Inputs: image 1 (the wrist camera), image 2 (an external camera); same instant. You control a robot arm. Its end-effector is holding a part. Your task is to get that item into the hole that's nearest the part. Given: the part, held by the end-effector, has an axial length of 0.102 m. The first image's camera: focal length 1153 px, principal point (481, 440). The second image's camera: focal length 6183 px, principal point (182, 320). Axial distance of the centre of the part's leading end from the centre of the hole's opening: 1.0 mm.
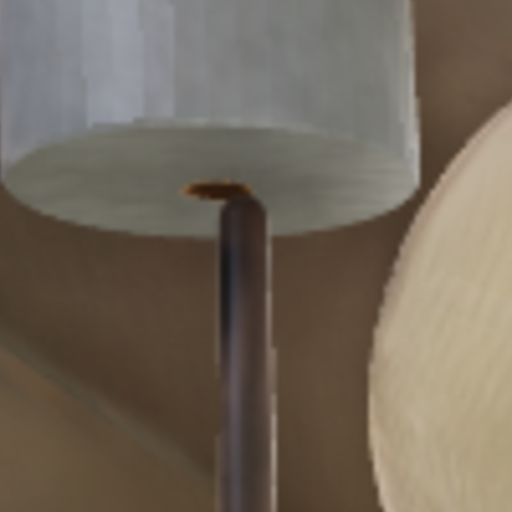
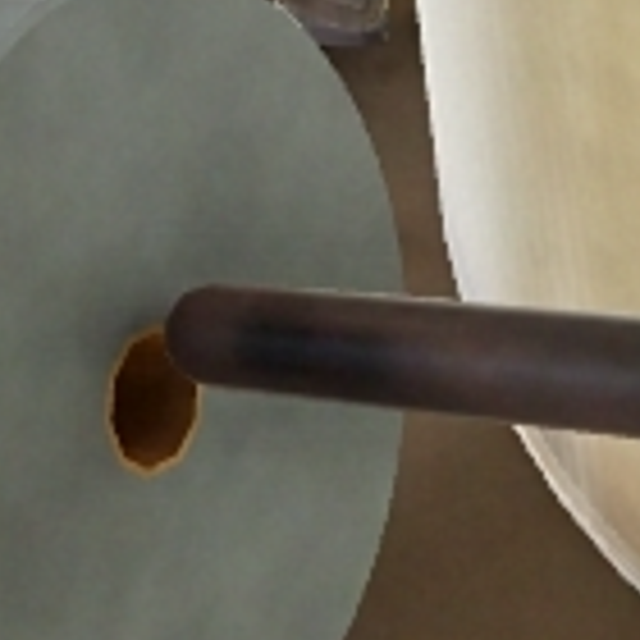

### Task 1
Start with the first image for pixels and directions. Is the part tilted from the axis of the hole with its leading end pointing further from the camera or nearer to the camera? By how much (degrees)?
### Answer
1 degree further

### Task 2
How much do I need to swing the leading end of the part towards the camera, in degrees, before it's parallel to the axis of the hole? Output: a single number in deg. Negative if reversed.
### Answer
1

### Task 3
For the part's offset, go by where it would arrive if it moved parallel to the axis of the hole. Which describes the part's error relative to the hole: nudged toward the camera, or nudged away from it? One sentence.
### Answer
It's nudged toward the camera.

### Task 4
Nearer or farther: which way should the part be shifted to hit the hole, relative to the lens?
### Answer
Farther
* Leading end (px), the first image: (242, 194)
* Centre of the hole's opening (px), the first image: (218, 191)
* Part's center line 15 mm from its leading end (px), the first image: (248, 342)
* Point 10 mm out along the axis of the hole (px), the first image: (222, 287)
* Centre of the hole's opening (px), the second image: (154, 400)
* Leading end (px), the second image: (174, 331)
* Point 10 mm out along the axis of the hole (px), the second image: (327, 420)
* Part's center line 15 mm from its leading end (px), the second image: (434, 354)
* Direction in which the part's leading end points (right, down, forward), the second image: [-0.78, -0.07, 0.62]
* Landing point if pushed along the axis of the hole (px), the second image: (156, 329)
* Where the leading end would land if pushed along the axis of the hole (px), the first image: (242, 184)

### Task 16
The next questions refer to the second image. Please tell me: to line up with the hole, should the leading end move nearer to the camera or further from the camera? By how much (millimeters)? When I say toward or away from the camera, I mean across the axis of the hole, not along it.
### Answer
0 mm

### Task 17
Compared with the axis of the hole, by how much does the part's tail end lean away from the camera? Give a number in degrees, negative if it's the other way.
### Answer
-1
